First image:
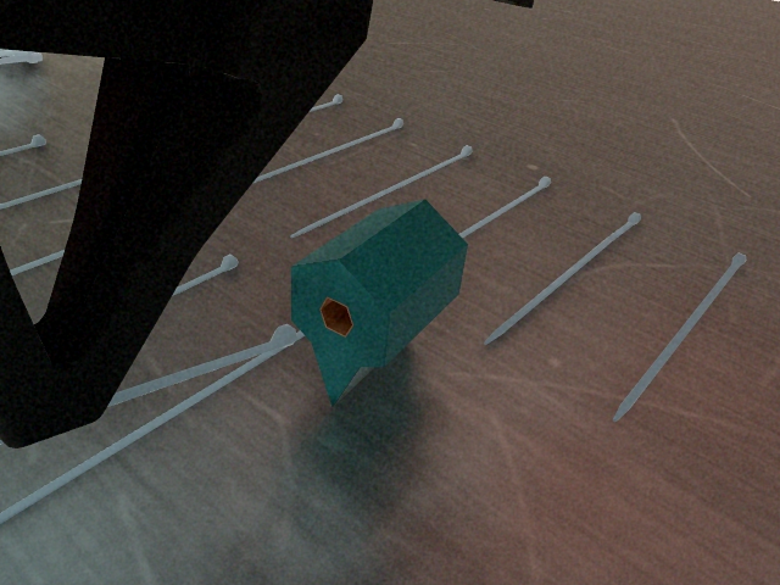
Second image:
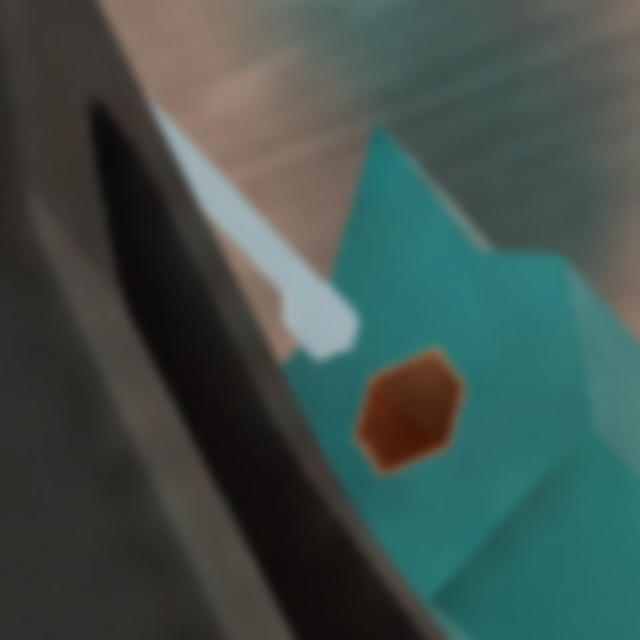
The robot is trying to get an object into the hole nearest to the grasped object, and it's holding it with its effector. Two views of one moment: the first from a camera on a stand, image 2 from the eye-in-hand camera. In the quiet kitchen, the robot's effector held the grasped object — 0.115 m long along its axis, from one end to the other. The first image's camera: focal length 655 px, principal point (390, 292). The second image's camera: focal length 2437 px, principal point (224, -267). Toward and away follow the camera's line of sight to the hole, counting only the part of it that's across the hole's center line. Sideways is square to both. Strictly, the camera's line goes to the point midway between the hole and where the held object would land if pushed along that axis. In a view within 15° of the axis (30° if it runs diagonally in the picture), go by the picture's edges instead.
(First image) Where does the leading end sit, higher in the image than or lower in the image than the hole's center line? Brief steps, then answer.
Leading end at (294, 332), hole at (336, 317)
Gap along the axis ≈ 13.2 mm
Pushed straight in, it lands at (330, 304)
Its miss has a component of 13.4 px up in the image
Scale that way ≈ 4.28 px/mm
Offset = 13.4 / 4.28 = 3.1 mm
Answer: higher
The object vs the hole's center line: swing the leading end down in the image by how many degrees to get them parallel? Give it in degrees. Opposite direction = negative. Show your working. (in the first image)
Leading end at (294, 332)
30 mm back along its center line: (174, 372)
If it were straight, that would be at (190, 413)
The difference has a component of 41.0 px up in the image
At about 5.4 px/mm, that's 41.0 / 5.4 = 7.6 mm
Its rear end leans asin(7.6 / 30) = 15° that way, so its leading end points down in the image
Answer: -15
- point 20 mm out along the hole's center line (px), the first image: (279, 362)
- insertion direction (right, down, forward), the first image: [0.54, -0.45, 0.71]
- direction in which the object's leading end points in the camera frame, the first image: [0.62, -0.20, 0.76]
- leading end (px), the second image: (336, 335)
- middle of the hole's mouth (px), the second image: (409, 411)
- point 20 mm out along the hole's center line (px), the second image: (259, 261)
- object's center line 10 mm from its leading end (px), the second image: (279, 277)
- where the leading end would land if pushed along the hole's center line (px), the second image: (433, 433)
